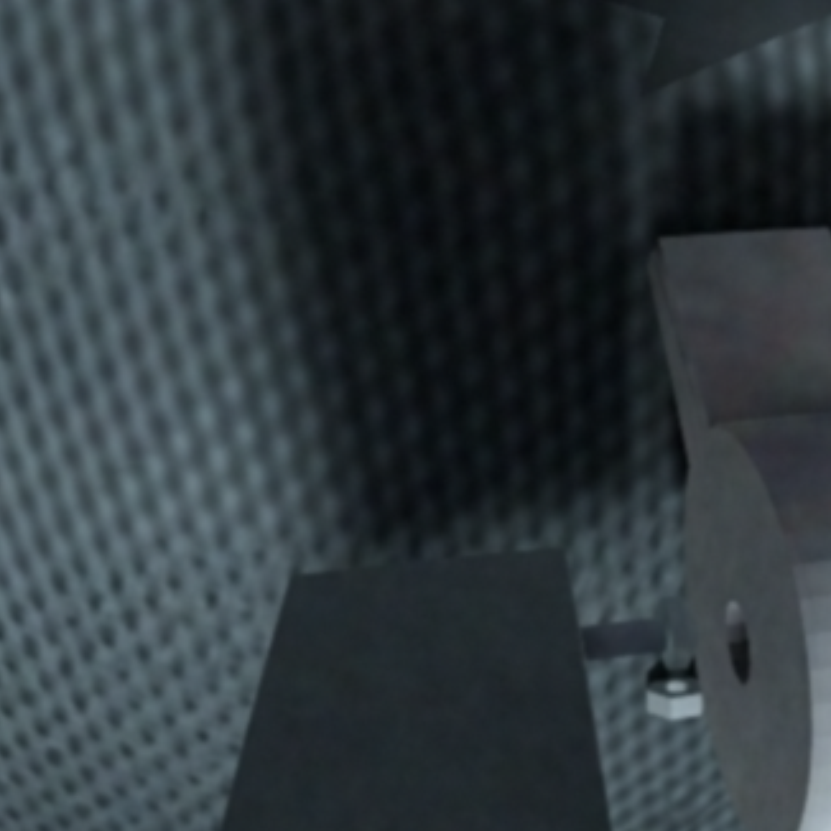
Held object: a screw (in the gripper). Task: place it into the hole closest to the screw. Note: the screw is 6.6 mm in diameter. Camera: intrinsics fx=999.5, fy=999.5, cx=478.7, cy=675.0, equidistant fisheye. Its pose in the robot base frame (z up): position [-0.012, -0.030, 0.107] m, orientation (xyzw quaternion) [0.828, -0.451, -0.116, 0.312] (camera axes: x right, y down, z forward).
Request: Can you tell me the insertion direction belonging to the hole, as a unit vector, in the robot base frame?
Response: [0.66, -0.75, 0.00]
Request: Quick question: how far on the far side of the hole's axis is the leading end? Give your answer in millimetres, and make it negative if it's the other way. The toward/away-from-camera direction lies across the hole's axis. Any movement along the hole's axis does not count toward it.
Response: -3
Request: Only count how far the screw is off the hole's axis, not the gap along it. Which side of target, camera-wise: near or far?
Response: Near.
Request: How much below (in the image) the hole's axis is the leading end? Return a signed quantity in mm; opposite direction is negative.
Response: -2
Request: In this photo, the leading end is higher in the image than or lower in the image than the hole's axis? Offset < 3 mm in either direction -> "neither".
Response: neither
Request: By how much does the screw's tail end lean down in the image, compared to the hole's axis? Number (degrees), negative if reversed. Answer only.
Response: -1
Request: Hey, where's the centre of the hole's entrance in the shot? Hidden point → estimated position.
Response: [737, 643]
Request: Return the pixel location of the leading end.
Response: [693, 630]
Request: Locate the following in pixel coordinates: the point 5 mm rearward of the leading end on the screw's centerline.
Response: [638, 637]
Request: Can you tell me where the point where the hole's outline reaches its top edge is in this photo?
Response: [731, 600]
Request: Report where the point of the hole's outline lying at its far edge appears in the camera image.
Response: [727, 644]
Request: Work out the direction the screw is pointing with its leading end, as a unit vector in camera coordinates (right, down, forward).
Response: [0.99, -0.12, -0.01]
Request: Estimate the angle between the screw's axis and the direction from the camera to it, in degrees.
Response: 78
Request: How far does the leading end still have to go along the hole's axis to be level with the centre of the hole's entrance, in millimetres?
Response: 5 mm
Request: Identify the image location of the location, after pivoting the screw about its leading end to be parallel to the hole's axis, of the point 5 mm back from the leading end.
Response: [639, 638]
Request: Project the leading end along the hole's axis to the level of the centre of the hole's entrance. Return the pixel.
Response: [743, 623]
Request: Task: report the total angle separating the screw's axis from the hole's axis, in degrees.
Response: 1
